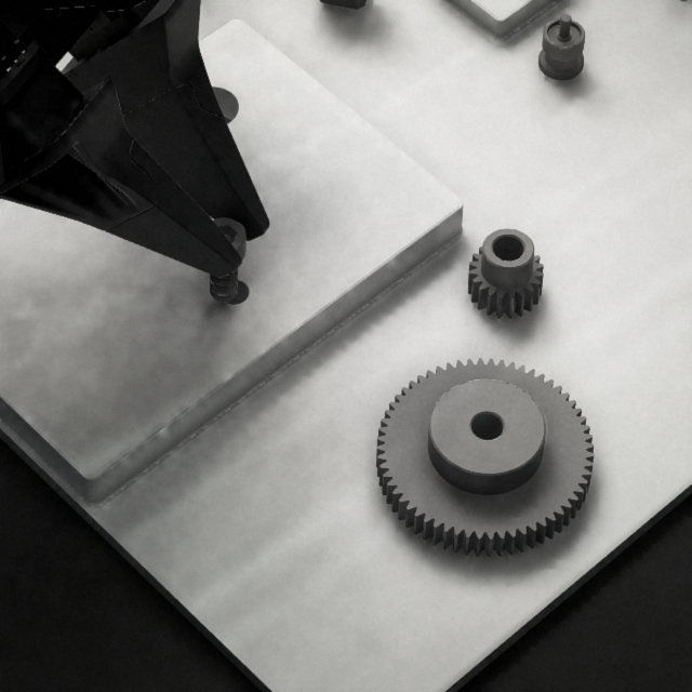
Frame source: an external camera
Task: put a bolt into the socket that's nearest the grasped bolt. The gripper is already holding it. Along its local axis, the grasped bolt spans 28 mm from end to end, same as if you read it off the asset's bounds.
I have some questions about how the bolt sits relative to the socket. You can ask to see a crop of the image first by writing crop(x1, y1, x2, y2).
crop(190, 230, 300, 340)
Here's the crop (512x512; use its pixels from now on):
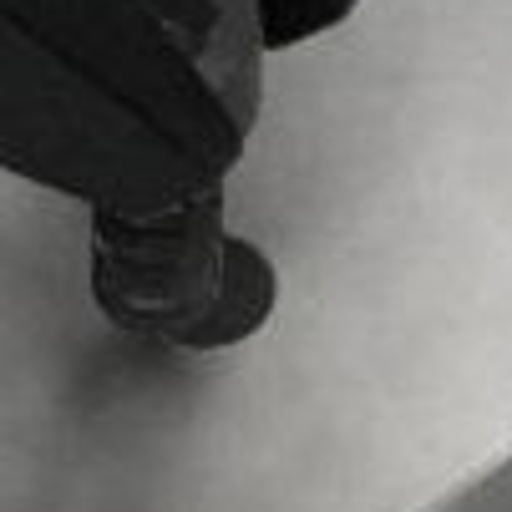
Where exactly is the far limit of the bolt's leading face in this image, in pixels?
[154, 232]
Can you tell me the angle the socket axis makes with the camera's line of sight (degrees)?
37 degrees
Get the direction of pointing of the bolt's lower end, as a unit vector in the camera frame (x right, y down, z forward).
[-0.04, 0.56, 0.83]
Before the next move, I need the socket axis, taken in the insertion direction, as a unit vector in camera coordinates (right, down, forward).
[-0.01, 0.59, 0.81]
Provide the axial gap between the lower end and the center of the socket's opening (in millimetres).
3.3 mm
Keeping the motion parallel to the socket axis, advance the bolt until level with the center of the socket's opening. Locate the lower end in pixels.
[157, 317]
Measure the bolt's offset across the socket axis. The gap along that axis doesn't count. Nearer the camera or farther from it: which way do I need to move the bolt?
Farther from it.
